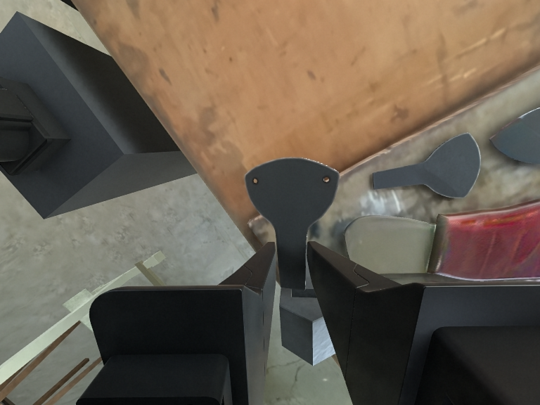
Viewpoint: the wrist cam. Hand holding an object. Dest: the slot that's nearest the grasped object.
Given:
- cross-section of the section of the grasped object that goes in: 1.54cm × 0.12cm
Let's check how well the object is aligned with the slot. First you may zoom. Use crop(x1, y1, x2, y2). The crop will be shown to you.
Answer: crop(220, 190, 350, 320)
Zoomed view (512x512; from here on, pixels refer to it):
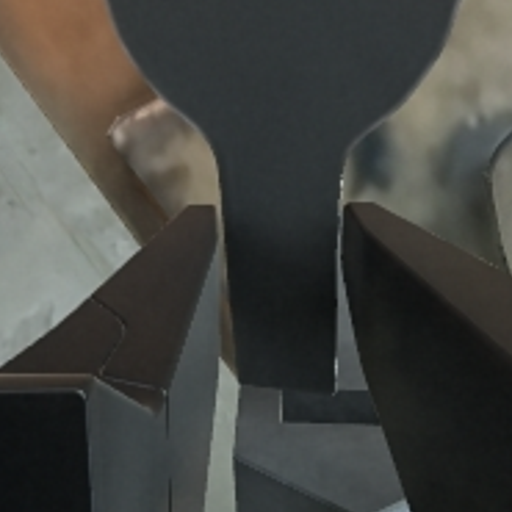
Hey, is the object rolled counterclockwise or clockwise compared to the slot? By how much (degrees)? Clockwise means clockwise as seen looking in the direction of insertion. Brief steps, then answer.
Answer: Across its leading end, its midline runs from [238, 381] to [335, 393]
Matched to the slot, that would run from [237, 386] to [335, 388]
So it's rolled about 9° clockwise
=> 9° clockwise
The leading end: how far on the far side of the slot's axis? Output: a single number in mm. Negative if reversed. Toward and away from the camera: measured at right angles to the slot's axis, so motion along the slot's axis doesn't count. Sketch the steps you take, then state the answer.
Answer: Leading end at [286, 387], slot at [352, 406]
Gap along the axis ≈ 5.3 mm
Pushed straight in, it lands at [287, 418]
Its miss has a component of 13.8 px closer to the camera
Scale that way ≈ 4.87 px/mm
Offset = 13.8 / 4.87 = 2.8 mm
=> -2.8
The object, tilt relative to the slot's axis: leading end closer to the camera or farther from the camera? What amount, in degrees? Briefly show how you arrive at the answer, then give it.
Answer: Leading end at [286, 387]
50 mm back along its center line: [272, 52]
If it were straight, that would be at [272, 59]
The difference has a component of 8.8 px farther from the camera
At about 2.22 px/mm, that's 8.8 / 2.22 = 4.0 mm
Its back end leans asin(4.0 / 50) = 5° that way, so its leading end points closer to the camera
=> 5° closer
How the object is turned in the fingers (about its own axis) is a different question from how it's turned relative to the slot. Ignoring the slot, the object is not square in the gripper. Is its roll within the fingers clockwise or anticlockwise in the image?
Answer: Clockwise
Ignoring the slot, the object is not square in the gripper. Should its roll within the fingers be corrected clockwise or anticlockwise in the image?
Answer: Anticlockwise
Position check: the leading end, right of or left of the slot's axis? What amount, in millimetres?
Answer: 9.6 mm left
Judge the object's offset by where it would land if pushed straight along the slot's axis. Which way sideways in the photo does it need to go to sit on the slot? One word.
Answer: right
